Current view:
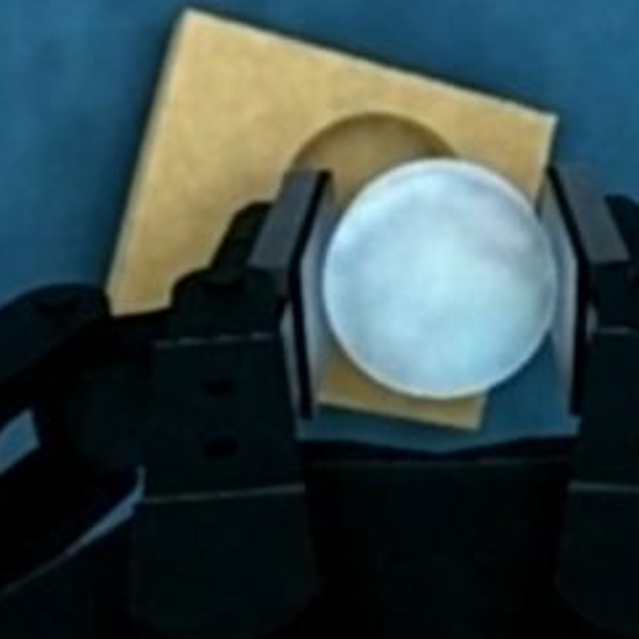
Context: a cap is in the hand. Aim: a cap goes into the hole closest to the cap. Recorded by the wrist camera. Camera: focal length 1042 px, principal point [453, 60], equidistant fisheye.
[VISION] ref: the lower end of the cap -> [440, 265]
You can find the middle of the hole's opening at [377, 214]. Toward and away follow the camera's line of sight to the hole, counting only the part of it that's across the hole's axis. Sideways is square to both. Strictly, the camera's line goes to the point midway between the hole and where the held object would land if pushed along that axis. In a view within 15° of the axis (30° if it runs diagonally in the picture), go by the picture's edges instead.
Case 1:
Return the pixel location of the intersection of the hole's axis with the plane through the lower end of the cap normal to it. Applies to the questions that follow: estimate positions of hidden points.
[427, 234]
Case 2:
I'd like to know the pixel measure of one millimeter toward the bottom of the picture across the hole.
5.5
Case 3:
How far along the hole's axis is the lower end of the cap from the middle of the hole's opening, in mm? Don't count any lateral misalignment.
30.2 mm
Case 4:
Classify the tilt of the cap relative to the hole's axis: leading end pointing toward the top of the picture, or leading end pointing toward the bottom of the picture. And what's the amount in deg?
8.3 degrees up
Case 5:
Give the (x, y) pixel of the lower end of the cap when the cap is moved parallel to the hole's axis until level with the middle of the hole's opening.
[387, 241]
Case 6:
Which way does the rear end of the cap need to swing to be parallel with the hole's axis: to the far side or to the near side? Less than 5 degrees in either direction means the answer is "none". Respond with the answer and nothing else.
Far side
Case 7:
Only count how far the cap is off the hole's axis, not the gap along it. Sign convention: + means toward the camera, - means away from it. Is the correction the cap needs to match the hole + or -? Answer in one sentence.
The correction is +.
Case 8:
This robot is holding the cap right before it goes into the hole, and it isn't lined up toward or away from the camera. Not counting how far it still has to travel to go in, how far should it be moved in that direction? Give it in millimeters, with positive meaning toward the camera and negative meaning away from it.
+3.8 mm
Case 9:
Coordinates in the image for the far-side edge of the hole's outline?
[465, 253]
